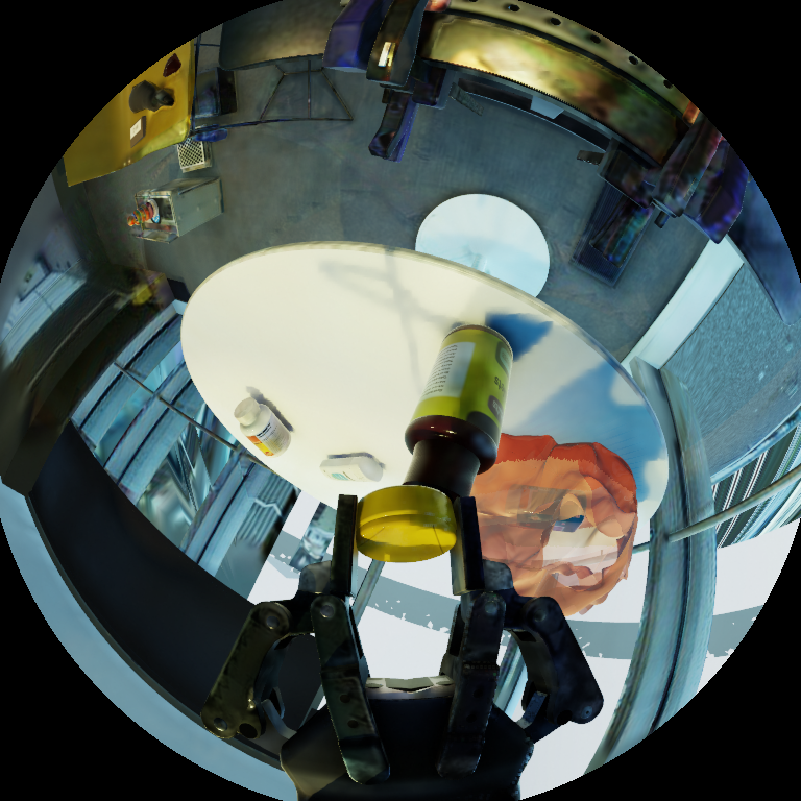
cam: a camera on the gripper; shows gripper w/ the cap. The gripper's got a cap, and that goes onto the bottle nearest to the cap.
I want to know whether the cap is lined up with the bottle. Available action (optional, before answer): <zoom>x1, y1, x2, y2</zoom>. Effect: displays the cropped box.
<zoom>320, 400, 520, 600</zoom>
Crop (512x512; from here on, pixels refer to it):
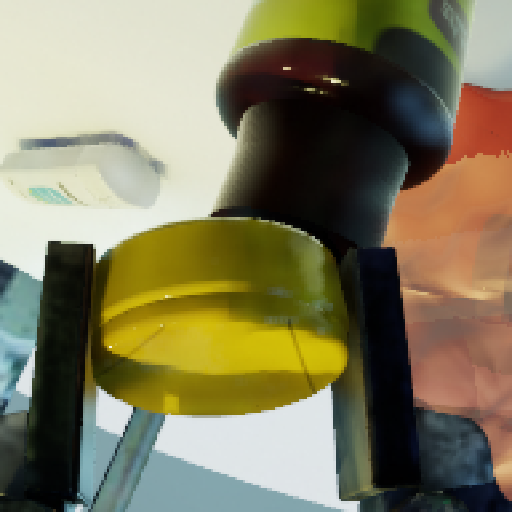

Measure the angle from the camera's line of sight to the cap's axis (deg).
60°

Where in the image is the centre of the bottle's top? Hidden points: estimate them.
(290, 248)

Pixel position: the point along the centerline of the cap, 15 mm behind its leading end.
(218, 370)

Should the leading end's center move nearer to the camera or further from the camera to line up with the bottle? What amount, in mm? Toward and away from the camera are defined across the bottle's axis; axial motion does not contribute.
further, 14.0 mm

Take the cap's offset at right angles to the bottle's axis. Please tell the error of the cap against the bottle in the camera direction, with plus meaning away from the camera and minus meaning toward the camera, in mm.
-14.0 mm

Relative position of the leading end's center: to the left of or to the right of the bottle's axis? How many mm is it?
left, 10.1 mm

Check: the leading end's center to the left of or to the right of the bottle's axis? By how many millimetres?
left, 10.1 mm

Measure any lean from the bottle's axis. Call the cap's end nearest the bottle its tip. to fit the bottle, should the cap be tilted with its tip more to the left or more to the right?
right

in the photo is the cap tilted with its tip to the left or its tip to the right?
left

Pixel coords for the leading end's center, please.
(214, 286)

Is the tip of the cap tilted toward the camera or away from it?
away

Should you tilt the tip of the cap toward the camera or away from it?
toward

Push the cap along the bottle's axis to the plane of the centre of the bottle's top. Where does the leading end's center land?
(245, 205)

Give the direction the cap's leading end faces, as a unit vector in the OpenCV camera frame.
[-0.03, -0.62, 0.79]

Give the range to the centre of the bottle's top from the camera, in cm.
14.0 cm
